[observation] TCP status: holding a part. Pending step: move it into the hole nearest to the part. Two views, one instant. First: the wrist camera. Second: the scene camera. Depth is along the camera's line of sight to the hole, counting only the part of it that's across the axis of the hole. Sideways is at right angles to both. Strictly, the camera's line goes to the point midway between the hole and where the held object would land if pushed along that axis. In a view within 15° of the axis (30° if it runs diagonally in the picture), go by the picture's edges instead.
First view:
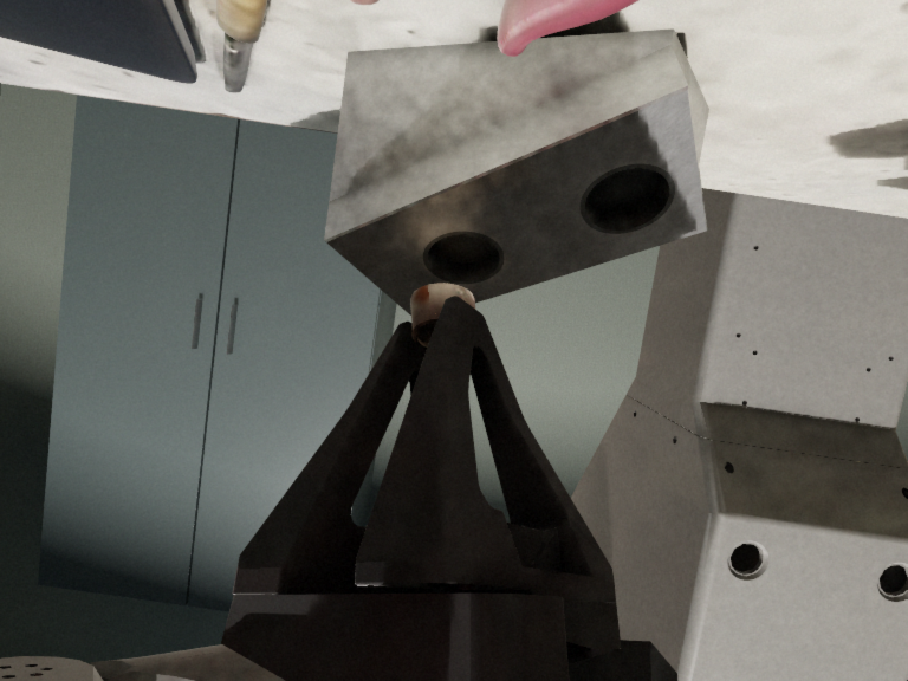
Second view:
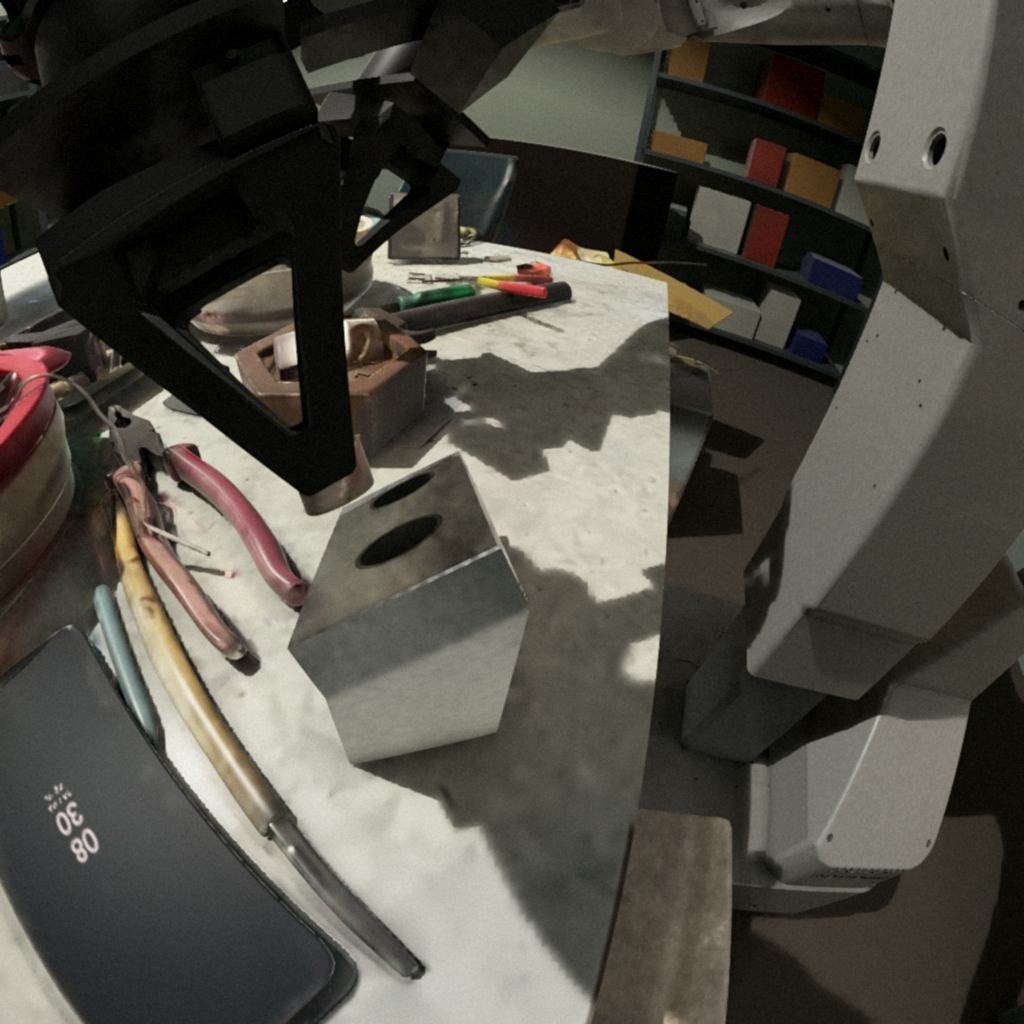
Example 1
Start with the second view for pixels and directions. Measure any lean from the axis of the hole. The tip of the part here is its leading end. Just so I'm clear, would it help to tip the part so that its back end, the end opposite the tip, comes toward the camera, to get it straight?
No

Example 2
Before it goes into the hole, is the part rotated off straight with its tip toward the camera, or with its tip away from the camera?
It's rotated with its tip away from the camera.

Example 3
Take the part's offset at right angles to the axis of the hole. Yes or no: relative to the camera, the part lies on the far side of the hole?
No

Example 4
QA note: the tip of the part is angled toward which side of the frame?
Left

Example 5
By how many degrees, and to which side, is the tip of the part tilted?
3° to the left

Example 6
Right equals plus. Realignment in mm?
8 mm

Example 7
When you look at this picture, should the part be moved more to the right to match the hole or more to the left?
right
